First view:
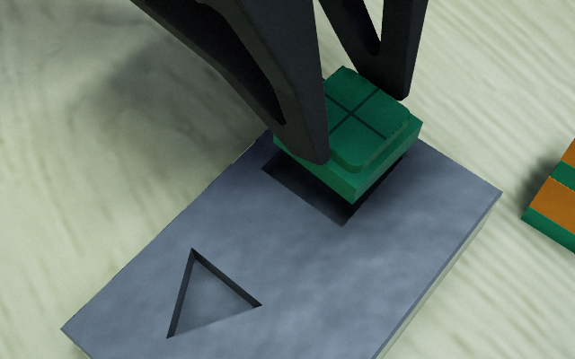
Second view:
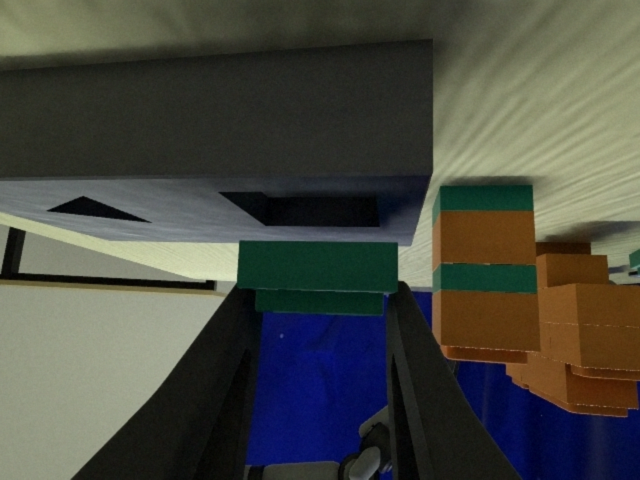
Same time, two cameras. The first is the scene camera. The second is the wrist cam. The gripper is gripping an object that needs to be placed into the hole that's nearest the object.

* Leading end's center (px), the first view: [345, 140]
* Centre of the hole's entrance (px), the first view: [332, 163]
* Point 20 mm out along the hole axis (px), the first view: [336, 126]
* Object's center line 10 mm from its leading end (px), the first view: [349, 122]
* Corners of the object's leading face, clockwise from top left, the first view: [273, 142], [339, 83], [417, 139], [352, 204]
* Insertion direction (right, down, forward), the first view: [0.00, 0.51, 0.86]
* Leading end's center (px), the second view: [325, 251]
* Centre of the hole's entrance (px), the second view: [309, 211]
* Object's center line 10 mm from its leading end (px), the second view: [324, 293]
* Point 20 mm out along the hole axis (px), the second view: [304, 296]
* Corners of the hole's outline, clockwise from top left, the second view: [217, 191], [375, 190], [379, 227], [265, 226]
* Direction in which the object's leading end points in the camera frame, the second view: [0.03, -0.99, 0.15]
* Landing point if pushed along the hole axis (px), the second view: [327, 213]
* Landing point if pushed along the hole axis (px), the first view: [343, 157]
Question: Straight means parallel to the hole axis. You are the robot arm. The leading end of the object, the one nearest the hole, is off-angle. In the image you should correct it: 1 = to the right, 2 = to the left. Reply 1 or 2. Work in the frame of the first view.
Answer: 1
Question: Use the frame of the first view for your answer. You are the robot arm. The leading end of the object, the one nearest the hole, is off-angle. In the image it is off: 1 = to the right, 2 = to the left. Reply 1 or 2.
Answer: 2
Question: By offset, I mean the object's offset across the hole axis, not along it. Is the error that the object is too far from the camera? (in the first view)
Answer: Yes
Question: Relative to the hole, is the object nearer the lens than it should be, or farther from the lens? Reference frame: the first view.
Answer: Farther
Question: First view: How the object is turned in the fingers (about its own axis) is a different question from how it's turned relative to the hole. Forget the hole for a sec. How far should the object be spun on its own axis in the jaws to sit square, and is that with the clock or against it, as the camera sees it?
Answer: 4 degrees with the clock
